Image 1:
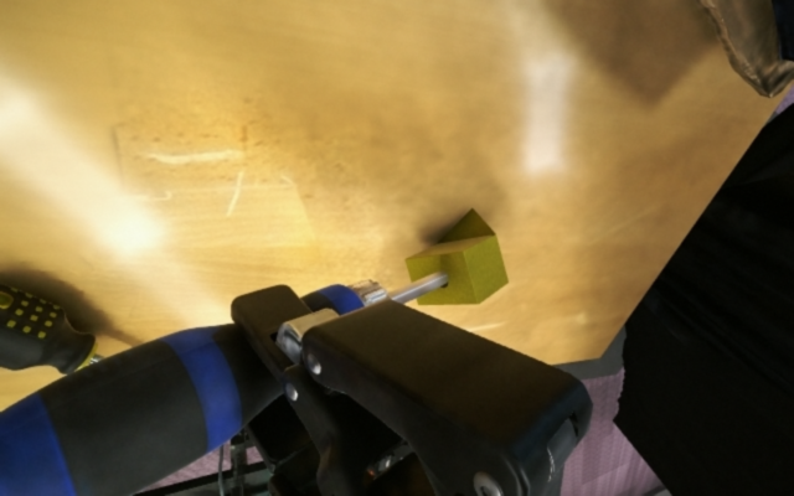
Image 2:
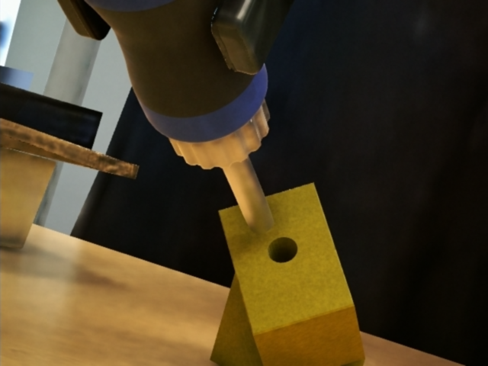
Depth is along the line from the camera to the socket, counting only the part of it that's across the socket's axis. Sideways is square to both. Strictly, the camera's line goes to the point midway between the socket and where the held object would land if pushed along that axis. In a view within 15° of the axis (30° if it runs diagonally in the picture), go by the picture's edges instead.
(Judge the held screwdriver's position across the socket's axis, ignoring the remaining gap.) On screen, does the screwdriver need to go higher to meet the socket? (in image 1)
No
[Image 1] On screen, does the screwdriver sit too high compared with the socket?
Yes
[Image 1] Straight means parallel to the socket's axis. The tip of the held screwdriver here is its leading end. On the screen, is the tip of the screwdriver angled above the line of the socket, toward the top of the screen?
No
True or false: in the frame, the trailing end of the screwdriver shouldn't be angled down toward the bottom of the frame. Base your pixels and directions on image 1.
False
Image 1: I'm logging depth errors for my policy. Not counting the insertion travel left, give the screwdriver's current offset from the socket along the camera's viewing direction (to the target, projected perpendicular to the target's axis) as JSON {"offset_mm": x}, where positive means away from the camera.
{"offset_mm": -8}
